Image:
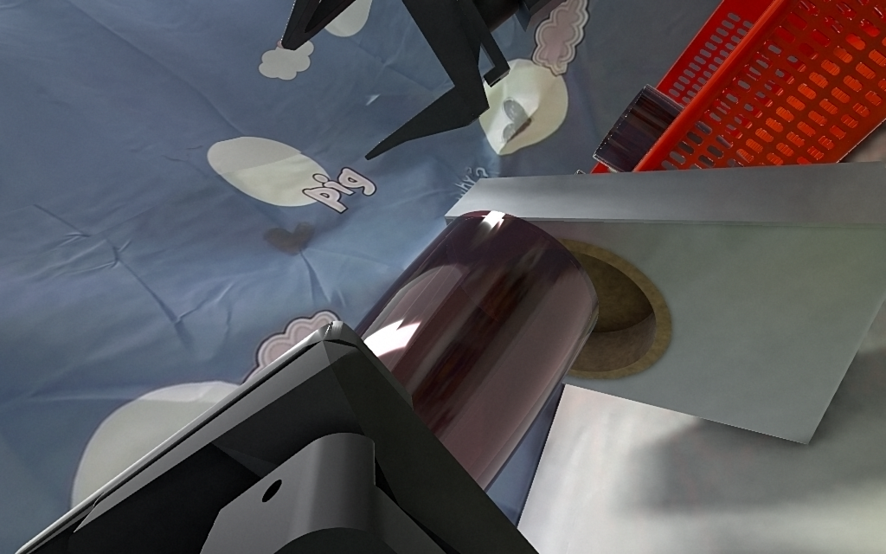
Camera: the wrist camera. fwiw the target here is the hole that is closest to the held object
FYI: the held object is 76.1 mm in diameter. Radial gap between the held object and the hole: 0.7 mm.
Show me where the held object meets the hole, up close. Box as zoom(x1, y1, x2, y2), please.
zoom(350, 40, 830, 520)
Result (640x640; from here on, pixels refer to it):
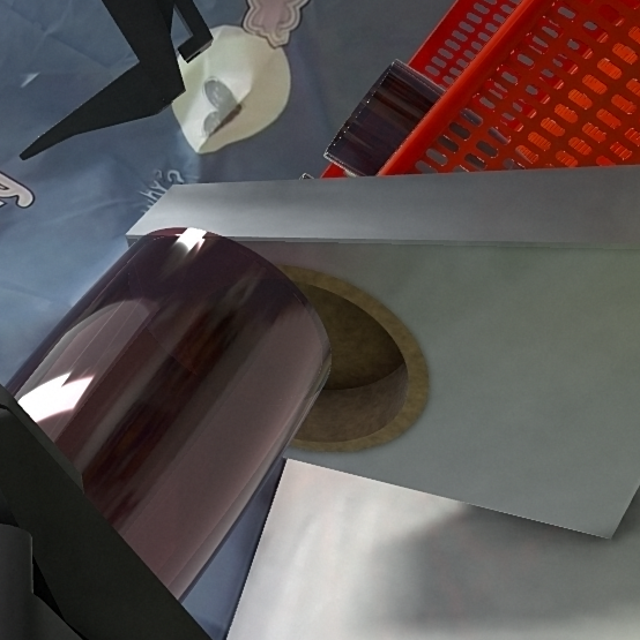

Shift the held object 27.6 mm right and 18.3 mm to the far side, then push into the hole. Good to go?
Not yet. Swing the held object's rear end 7° right and 9° to the near side, pivoting on its leading end. Then make that move, and guide it straight in.
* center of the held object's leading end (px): [215, 324]
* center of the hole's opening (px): [285, 368]
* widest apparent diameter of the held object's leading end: 236 px
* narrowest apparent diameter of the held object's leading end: 138 px
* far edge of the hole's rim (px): [252, 423]
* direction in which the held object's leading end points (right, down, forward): [0.59, -0.64, 0.49]
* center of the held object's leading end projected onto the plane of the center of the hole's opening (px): [229, 301]
